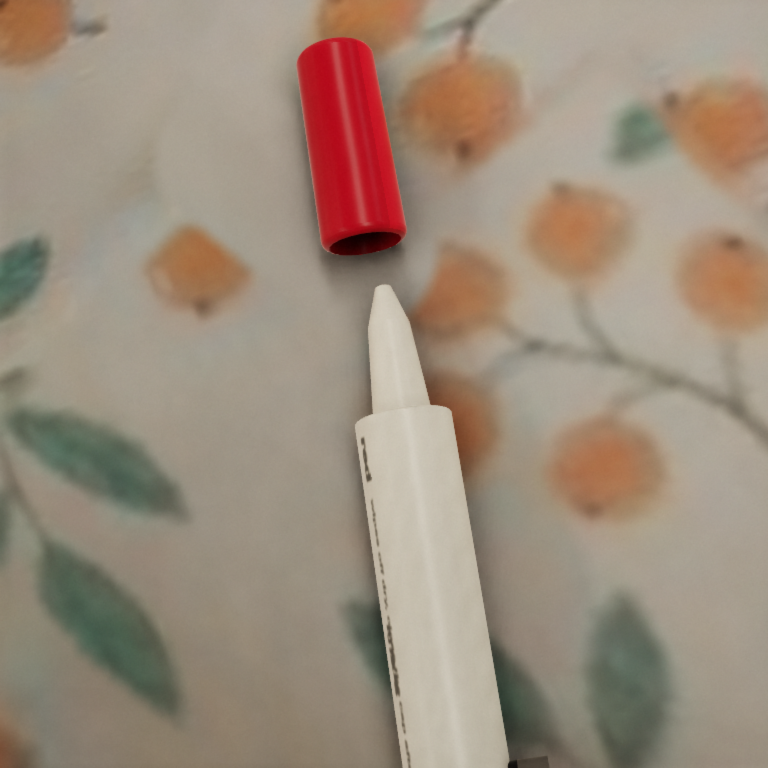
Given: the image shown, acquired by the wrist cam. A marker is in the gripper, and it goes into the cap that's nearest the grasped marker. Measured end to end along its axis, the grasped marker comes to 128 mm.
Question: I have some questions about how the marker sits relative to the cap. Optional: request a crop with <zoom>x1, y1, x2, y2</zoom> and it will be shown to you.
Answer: <zoom>230, 190, 470, 430</zoom>
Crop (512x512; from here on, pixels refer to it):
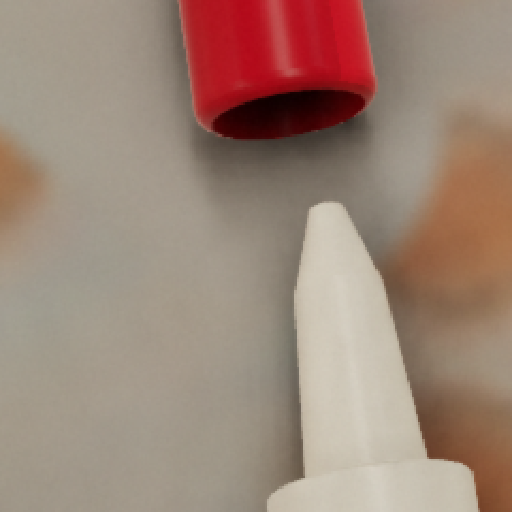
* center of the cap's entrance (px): [288, 114]
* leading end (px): [326, 206]
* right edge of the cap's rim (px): [365, 101]
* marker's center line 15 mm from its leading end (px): [350, 365]
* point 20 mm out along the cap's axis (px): [325, 336]
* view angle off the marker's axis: 69°
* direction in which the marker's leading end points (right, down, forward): [-0.14, -0.95, 0.26]
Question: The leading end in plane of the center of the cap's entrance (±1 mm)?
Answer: no
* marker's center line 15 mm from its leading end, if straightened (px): [353, 369]
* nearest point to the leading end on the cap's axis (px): [302, 199]
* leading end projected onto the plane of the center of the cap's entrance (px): [312, 124]
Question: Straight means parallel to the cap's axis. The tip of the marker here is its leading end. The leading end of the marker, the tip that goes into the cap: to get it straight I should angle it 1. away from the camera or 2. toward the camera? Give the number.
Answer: 2
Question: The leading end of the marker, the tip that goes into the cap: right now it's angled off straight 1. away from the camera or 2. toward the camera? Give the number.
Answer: 1
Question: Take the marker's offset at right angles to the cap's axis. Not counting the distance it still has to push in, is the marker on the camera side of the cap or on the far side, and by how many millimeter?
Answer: On the far side, 4.2 mm.
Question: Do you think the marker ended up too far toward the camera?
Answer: No
